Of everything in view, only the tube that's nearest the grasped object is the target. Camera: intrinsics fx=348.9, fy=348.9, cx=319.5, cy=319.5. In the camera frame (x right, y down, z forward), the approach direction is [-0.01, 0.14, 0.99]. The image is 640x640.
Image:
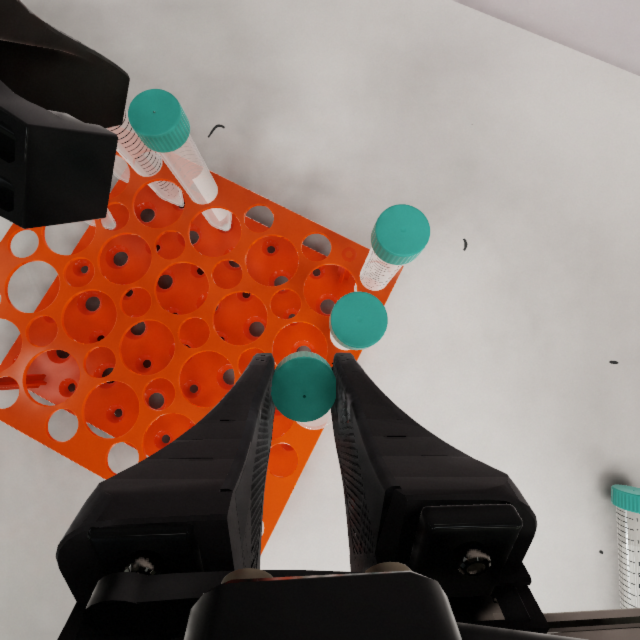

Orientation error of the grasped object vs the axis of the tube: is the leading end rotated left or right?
left

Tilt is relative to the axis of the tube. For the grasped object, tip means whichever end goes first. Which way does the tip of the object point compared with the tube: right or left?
Left

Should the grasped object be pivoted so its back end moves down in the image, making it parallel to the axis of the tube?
no

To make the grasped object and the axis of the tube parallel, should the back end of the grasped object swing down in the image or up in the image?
up

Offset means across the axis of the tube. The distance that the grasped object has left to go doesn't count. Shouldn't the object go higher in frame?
No
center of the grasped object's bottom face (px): (303, 382)
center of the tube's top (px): (314, 405)
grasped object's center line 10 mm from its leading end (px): (304, 389)
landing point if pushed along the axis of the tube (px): (304, 381)
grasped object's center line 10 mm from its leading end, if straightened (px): (302, 383)
